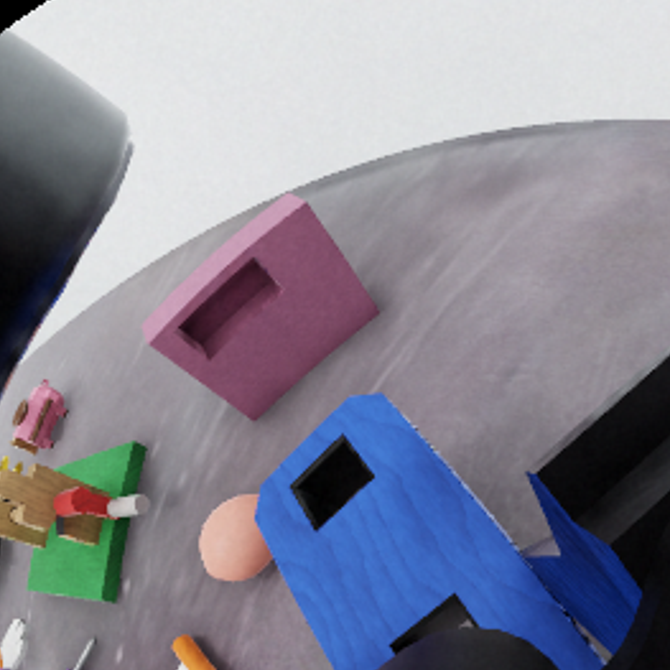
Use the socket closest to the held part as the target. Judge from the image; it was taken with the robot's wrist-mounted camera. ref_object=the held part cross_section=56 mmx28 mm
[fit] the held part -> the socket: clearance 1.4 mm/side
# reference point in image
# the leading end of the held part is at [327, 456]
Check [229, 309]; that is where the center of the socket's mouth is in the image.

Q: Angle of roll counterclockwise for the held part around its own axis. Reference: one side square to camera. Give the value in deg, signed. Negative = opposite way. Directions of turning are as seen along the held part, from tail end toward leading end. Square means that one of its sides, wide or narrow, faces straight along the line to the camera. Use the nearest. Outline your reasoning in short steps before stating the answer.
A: Across its leading end, its midline runs from [284, 499] to [374, 412]
Square to the camera, that would run from [275, 493] to [380, 420]
So it's rolled about 15° counterclockwise
So: 15
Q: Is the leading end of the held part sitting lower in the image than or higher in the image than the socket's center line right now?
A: higher
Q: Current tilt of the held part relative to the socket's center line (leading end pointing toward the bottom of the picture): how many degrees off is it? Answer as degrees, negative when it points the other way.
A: 0
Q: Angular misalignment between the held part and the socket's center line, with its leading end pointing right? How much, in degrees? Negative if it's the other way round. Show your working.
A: Leading end at [327, 456]
50 mm back along its center line: [407, 572]
If it were straight, that would be at [409, 570]
The difference has a component of 2.9 px left
At about 3.43 px/mm, that's 2.9 / 3.43 = 0.8 mm
Its tail end leans asin(0.8 / 50) = 1° that way, so its leading end points right
So: 1
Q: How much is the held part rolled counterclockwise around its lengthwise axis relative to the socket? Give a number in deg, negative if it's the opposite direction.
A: 5
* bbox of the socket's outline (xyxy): [173, 256, 285, 360]
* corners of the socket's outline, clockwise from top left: [173, 332], [254, 256], [285, 291], [209, 360]
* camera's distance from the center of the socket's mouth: 26.4 cm
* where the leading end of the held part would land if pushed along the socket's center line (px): [217, 302]
